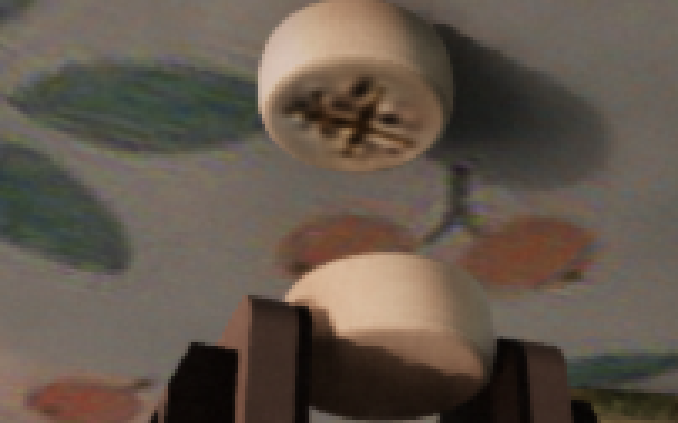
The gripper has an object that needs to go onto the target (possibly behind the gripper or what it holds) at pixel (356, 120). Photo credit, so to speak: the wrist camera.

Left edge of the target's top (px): [260, 120]

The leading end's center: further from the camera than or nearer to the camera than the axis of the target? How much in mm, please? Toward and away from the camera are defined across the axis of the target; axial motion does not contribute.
2 mm further
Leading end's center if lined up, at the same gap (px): [356, 296]
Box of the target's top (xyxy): [261, 57, 450, 176]
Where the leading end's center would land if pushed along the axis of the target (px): [384, 129]
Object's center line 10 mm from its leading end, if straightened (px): [386, 380]
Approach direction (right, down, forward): [-0.03, -0.87, 0.49]
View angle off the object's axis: 59 degrees
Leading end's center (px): [386, 303]
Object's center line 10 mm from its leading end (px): [388, 379]
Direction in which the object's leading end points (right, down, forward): [-0.05, -0.87, 0.50]

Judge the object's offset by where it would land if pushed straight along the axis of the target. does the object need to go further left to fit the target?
yes

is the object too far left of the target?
no
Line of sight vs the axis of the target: 51 degrees
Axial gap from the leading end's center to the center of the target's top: 26 mm

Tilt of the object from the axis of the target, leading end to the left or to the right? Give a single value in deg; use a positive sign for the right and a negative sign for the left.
-1

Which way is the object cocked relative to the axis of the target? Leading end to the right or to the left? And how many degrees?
1 degree left
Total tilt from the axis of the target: 1 degree
